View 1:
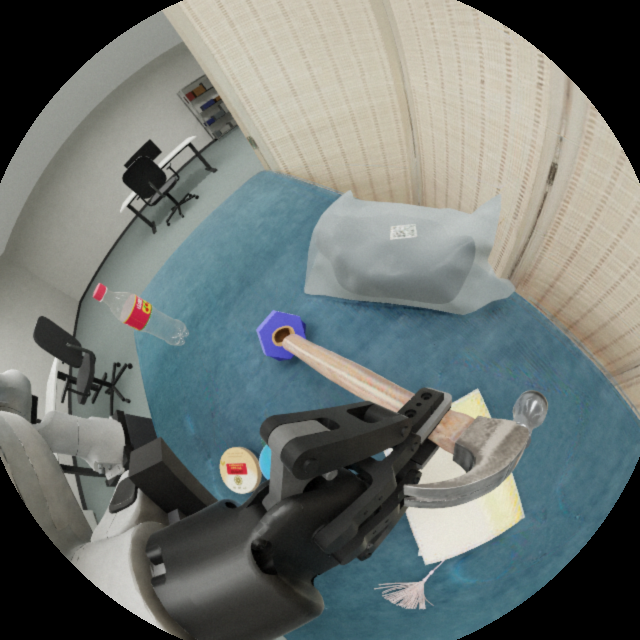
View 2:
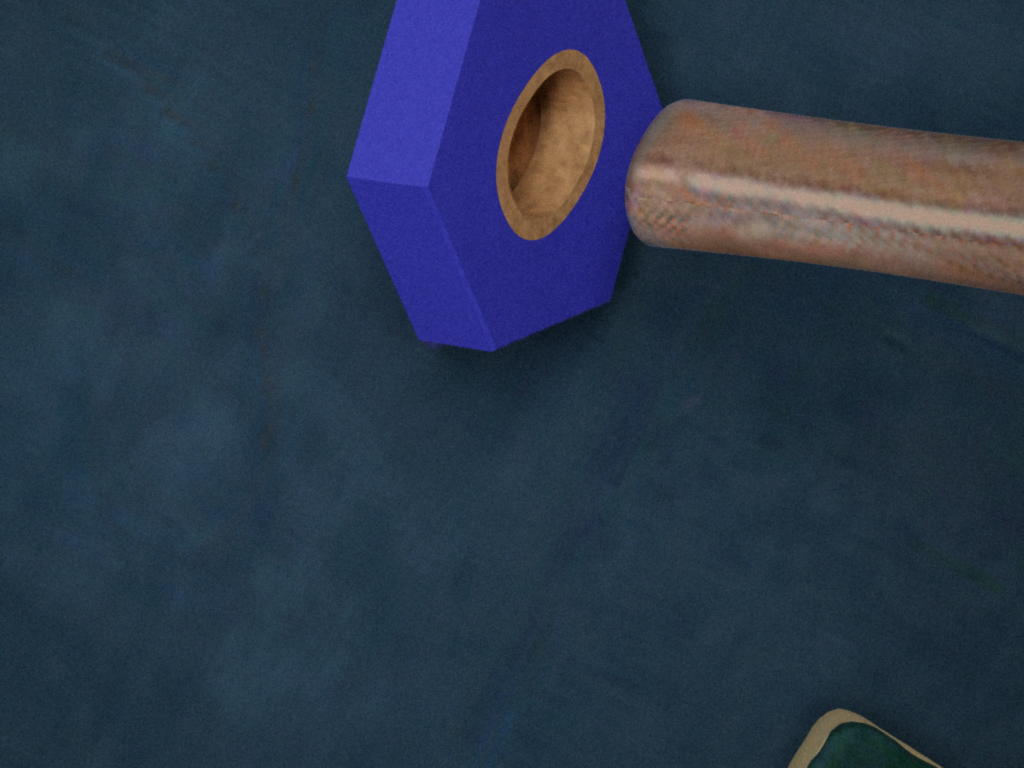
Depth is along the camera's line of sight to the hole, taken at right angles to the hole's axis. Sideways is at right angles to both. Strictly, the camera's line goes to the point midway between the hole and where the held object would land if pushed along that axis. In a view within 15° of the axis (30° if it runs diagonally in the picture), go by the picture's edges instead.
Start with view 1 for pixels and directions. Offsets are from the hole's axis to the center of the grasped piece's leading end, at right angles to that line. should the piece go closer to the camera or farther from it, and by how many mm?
closer to the camera, 5.9 mm
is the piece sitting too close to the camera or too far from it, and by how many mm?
too far from the camera, 5.9 mm
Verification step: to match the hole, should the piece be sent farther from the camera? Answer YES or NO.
NO
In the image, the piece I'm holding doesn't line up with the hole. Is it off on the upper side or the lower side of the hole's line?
lower
